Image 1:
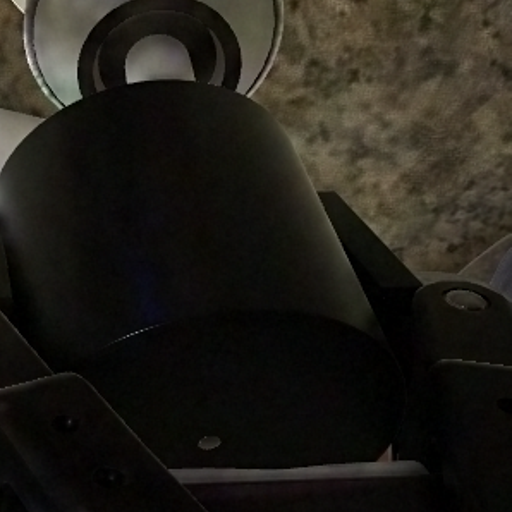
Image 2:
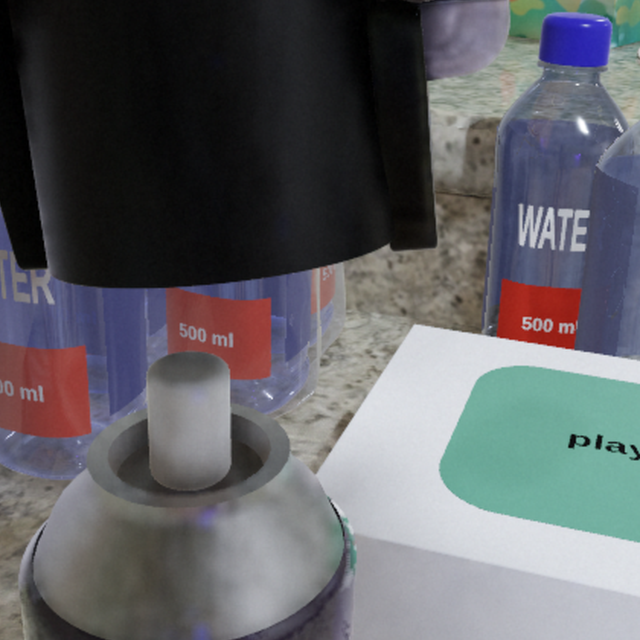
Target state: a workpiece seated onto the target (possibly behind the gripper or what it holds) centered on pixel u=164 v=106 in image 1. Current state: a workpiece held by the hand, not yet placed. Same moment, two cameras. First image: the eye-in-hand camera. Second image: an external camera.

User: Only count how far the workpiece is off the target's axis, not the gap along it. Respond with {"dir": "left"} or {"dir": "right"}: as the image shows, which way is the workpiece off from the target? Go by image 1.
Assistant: {"dir": "left"}
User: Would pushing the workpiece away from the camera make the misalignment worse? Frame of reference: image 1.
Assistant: Yes
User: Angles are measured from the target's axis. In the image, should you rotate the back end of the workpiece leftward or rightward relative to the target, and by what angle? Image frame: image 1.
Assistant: Leftward, 6°
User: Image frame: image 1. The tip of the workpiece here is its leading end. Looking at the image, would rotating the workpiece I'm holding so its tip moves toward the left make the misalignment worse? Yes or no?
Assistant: Yes
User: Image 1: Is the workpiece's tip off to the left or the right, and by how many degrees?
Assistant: The left, 6°
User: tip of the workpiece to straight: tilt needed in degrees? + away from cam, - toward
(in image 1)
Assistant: +10°
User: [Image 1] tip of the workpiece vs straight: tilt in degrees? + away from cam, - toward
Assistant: -10°
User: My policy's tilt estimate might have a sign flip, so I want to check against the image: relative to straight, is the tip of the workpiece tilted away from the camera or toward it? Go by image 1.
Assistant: The tip is tilted toward the camera.
